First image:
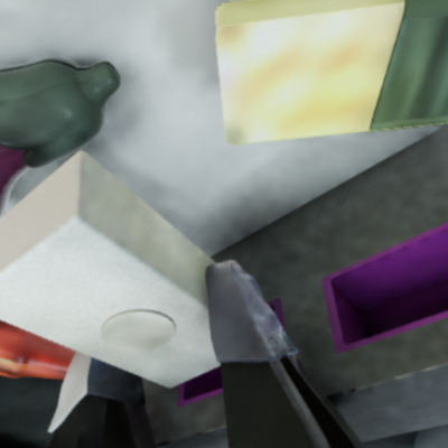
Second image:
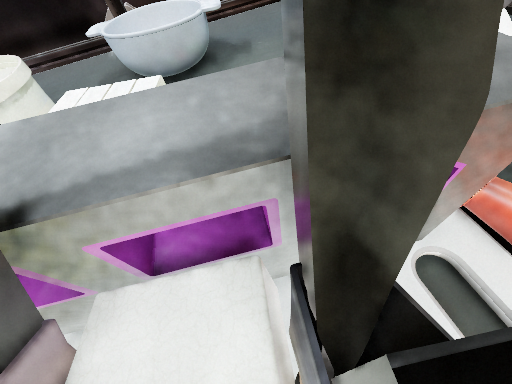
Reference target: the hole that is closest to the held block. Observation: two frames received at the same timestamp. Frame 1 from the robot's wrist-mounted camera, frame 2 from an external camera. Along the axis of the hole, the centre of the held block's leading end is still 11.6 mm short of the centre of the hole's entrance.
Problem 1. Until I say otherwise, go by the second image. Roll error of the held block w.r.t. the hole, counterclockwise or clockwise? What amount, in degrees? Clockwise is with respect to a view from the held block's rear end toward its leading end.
6° counterclockwise
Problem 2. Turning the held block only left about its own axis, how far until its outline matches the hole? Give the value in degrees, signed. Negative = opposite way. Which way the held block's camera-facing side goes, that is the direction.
-6
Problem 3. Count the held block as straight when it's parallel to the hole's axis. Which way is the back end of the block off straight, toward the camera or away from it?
Toward the camera, by 4°.
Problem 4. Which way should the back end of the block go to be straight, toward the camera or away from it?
Away from the camera, by 4°.
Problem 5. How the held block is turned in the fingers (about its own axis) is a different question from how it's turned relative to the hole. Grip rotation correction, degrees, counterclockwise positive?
-6°
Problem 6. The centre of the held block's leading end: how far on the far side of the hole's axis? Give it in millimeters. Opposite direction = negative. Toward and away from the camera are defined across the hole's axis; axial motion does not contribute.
0
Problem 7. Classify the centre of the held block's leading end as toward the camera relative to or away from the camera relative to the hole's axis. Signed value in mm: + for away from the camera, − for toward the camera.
0
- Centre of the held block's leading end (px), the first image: [210, 341]
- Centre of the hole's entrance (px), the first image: [227, 353]
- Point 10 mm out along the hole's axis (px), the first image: [210, 342]
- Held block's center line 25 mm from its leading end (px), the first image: [161, 312]
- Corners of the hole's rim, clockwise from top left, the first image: [186, 342], [273, 304], [280, 367], [183, 401]
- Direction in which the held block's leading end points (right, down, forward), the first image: [0.57, 0.40, 0.72]
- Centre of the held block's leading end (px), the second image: [196, 288]
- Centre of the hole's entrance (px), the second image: [200, 246]
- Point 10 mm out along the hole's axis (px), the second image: [202, 281]
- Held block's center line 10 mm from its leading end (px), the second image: [193, 334]
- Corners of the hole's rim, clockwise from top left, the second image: [97, 247], [265, 204], [273, 245], [151, 276]
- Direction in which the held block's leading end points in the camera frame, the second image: [-0.13, -0.72, 0.68]
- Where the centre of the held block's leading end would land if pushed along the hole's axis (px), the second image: [194, 246]
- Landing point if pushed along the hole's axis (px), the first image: [230, 354]
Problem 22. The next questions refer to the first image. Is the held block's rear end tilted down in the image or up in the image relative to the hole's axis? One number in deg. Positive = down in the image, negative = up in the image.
1
